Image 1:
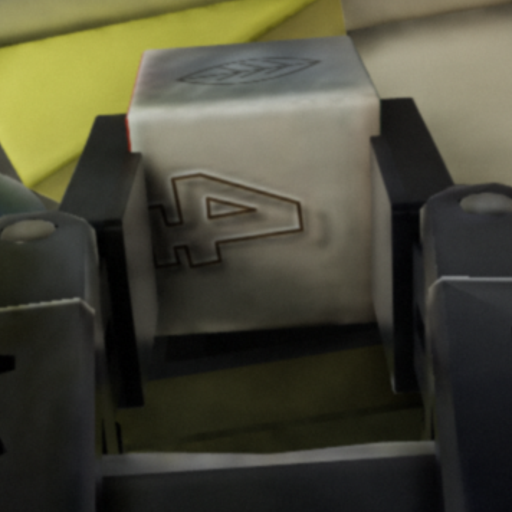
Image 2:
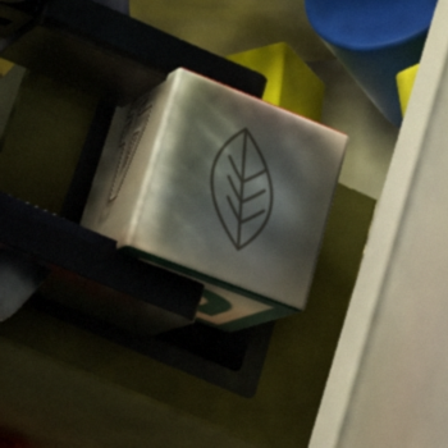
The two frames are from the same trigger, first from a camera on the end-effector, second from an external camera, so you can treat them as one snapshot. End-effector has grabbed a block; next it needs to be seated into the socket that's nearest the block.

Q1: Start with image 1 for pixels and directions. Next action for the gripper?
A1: Tilt the block's back end 9° left, pivoting on its leading end. Roll it 4° clockwise, as seen from its back end. Shift the block 3.3 mm right and 2.3 mm away from the camera. Then guide it straight in.

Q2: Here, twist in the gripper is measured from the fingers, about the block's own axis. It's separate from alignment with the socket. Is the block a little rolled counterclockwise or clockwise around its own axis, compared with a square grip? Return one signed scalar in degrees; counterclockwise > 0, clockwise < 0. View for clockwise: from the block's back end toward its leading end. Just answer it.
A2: +1
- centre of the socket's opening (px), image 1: (286, 280)
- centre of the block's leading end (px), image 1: (261, 278)
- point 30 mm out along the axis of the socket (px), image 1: (240, 81)
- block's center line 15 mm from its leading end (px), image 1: (254, 177)
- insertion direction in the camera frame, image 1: [0.22, 0.90, 0.38]
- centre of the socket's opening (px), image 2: (176, 246)
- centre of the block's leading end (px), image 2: (172, 219)
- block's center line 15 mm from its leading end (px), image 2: (207, 204)
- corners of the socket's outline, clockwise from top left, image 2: (113, 121), (288, 200), (239, 373), (55, 295)
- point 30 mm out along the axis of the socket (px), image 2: (252, 188)
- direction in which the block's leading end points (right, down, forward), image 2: [-0.46, 0.19, 0.87]
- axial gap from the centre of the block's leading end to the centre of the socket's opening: 2.5 mm
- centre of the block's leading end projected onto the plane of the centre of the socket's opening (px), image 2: (166, 224)
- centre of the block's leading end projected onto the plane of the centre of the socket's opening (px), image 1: (265, 293)

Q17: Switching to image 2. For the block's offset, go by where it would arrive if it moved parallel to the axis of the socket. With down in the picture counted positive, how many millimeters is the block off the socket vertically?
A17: -3.6 mm

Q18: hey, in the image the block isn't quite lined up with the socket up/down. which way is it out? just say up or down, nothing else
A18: up
